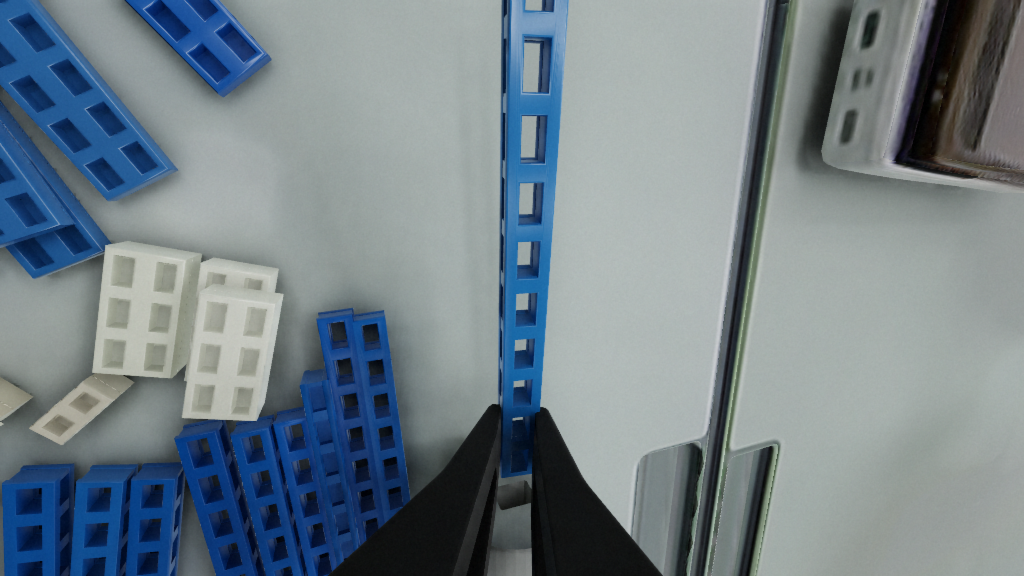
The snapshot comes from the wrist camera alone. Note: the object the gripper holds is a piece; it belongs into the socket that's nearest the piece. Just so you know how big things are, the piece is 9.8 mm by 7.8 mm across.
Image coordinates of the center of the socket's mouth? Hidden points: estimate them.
[514, 494]
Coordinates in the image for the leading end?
[516, 464]
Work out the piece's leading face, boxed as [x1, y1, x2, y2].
[496, 451, 536, 479]
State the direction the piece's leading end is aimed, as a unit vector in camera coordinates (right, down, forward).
[-0.02, 0.90, 0.44]
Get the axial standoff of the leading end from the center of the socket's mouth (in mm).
12.4 mm
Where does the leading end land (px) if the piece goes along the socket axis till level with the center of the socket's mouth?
[515, 501]
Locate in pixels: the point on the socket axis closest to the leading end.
[515, 458]
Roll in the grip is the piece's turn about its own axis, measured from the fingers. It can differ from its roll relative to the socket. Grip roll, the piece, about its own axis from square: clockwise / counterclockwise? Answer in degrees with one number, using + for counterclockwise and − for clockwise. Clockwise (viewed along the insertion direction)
14
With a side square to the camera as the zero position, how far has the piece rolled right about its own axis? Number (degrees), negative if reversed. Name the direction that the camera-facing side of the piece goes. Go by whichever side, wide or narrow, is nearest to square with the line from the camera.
13
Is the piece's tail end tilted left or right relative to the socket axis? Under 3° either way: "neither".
neither
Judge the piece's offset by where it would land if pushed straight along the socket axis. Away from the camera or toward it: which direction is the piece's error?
Toward the camera.
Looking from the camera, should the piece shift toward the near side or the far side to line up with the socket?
Far side
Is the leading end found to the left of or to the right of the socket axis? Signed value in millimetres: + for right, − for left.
0.3
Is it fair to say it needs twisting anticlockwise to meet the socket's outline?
Yes
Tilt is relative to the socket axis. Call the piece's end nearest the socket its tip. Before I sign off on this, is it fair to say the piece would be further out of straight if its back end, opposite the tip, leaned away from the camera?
No
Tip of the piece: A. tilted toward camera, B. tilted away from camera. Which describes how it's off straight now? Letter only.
B
